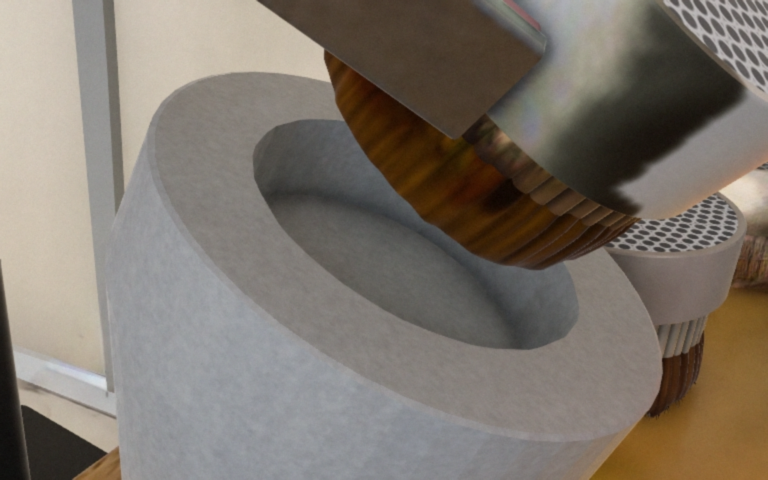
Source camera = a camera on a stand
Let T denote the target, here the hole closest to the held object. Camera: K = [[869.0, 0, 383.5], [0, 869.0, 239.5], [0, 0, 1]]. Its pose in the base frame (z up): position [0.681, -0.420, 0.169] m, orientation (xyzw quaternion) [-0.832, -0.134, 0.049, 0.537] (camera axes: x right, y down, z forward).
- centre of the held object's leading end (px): (467, 114)
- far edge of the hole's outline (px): (455, 162)
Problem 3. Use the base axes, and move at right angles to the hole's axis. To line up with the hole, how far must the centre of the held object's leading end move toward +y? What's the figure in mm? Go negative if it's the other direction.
+3
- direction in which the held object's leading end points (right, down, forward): [-0.60, 0.47, 0.64]
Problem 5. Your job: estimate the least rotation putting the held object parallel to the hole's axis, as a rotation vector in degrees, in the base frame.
[-12, -18, 5]
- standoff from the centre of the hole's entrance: 28 mm
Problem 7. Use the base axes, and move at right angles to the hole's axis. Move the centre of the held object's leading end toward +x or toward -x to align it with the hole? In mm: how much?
+x, 3 mm
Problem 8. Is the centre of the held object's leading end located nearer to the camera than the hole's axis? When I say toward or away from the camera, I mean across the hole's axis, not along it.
yes
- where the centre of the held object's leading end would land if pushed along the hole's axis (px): (407, 219)
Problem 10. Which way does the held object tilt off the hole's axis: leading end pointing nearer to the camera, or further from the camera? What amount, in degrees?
further, 13 deg
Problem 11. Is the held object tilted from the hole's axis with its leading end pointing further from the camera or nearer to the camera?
further
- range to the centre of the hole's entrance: 19.9 cm
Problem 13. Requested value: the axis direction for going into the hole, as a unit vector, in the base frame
[-0.39, 0.00, -0.92]
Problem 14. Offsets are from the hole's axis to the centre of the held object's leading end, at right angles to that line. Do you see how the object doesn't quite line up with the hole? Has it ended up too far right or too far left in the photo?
It's ended up too far left.
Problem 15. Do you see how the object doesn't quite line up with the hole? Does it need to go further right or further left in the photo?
It needs to go further right.
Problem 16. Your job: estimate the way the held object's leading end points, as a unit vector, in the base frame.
[-0.64, 0.21, -0.74]
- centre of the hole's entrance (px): (422, 221)
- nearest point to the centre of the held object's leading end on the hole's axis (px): (483, 117)
